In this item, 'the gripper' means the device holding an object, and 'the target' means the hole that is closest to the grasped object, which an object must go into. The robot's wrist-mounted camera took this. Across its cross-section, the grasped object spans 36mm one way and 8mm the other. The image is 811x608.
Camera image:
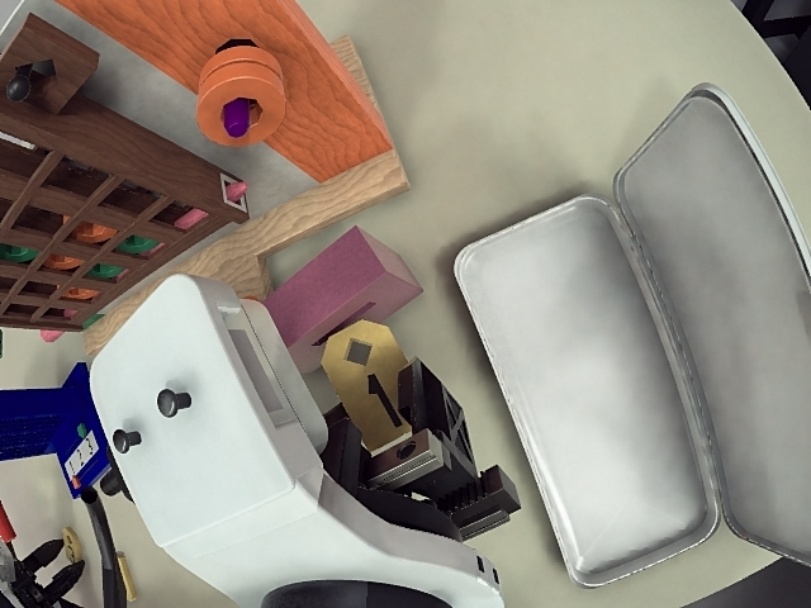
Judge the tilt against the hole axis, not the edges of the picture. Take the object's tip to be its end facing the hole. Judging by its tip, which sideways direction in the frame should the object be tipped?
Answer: Left
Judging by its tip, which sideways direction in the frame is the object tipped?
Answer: Right
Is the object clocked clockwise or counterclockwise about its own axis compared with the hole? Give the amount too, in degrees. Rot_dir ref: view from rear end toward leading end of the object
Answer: Clockwise, 20 deg
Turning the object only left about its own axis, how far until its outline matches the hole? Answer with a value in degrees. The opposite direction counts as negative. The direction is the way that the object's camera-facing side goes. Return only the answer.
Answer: 20
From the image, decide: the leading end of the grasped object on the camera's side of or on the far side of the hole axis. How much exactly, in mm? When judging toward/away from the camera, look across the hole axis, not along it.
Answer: Can't tell exactly from this view: probably between 8.0 mm to the camera's side and 2.0 mm to the far side. A closer look or another angle would help.
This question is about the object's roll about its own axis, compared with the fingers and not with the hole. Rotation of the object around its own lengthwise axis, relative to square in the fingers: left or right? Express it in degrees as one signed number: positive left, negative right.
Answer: -20
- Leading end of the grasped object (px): (346, 329)
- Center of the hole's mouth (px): (343, 324)
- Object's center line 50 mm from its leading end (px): (396, 421)
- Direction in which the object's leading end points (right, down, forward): [-0.49, -0.84, 0.25]
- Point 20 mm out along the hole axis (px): (364, 359)
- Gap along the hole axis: 2.9 mm
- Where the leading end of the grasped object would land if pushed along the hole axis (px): (343, 324)
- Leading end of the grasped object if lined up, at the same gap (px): (346, 329)
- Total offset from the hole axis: 0.2 mm
